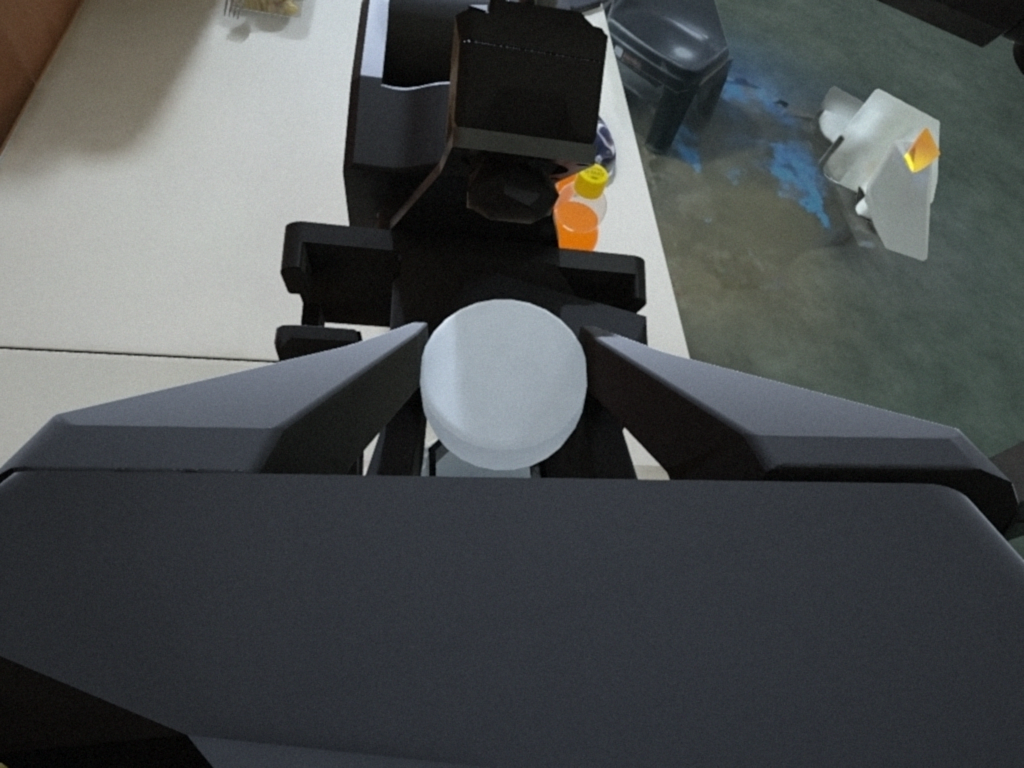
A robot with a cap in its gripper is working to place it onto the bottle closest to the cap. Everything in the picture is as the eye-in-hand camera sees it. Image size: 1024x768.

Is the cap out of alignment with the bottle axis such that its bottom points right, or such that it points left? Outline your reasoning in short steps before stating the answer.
Bottom at [502, 396]
10 mm back along its center line: [504, 372]
If it were straight, that would be at [512, 368]
The difference has a component of 6.4 px left
At about 5.64 px/mm, that's 6.4 / 5.64 = 1.1 mm
Its top leans asin(1.1 / 10) = 6° that way, so its bottom points right
=> right

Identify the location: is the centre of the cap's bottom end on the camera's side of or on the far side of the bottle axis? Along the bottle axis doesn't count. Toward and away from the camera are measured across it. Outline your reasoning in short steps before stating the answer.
Bottom at [502, 396], bottle at [488, 469]
Gap along the axis ≈ 10.1 mm
Pushed straight on, it lands at [493, 420]
Its miss has a component of 48.1 px away from the camera
Scale that way ≈ 4.47 px/mm
Offset = 48.1 / 4.47 = 10.8 mm
=> far side

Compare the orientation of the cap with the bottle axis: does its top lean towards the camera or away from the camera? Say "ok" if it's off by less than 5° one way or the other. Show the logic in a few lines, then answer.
If it were straight, the cap would be seen about 32° from end-on
It's seen about 24° from end-on
Its top leans 32 - 24 = 8° towards the camera, so its bottom points away from the camera
=> towards
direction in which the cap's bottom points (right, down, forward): [-0.04, 0.43, 0.90]
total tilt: 11°
